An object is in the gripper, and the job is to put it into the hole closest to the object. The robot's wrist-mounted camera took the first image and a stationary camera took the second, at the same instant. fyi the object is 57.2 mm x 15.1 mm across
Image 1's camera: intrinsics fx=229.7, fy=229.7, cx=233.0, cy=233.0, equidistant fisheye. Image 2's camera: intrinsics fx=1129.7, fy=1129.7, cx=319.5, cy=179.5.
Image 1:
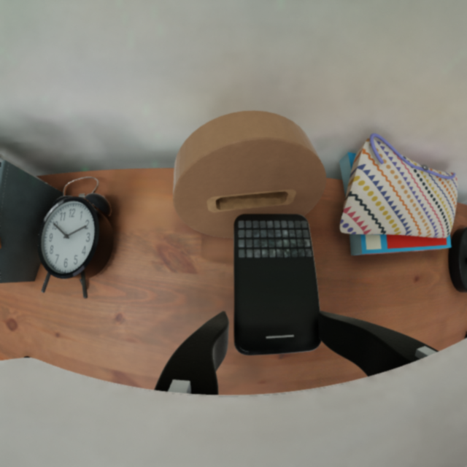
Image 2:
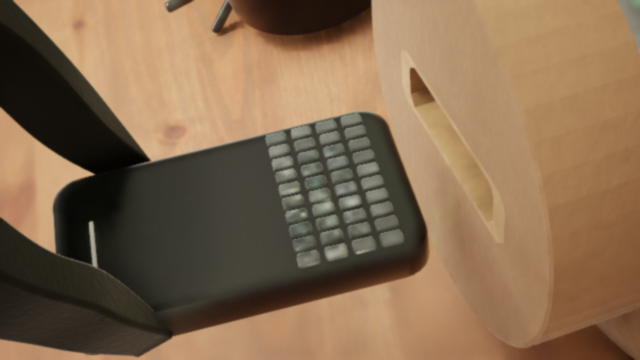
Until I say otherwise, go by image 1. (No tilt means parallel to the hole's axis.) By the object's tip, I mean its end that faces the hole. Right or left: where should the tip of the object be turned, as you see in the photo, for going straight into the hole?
left
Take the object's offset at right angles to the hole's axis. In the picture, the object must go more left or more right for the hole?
More left
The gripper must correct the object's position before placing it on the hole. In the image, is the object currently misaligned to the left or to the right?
To the right
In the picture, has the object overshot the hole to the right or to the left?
It has overshot to the right.
